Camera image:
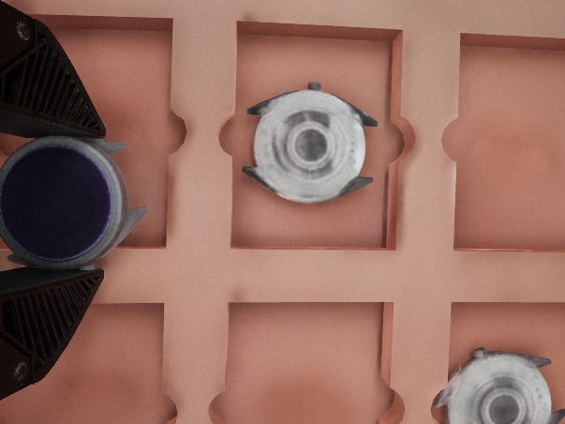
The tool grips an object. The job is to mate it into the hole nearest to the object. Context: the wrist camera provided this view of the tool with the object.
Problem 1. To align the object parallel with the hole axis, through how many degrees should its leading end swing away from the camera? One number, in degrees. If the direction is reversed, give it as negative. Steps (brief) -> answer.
If it were straight, the object would be seen about 17° from end-on
It's seen about 24° from end-on
Its back end leans 24 - 17 = 7° farther from the camera, so its leading end points closer to the camera
So: 7
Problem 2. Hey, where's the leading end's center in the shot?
(69, 203)
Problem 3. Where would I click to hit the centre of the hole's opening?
(82, 133)
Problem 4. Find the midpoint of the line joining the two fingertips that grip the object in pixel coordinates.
(67, 203)
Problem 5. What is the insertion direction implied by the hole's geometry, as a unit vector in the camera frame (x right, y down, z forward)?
[-0.08, -0.03, 1.00]
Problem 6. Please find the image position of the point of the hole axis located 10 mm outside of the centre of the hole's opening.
(73, 129)
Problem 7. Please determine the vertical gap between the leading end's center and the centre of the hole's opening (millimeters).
11.9
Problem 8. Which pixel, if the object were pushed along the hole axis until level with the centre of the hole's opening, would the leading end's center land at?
(80, 203)
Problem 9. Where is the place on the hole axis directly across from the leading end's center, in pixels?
(72, 128)
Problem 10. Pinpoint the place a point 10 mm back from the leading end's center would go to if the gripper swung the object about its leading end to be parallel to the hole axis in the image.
(59, 203)
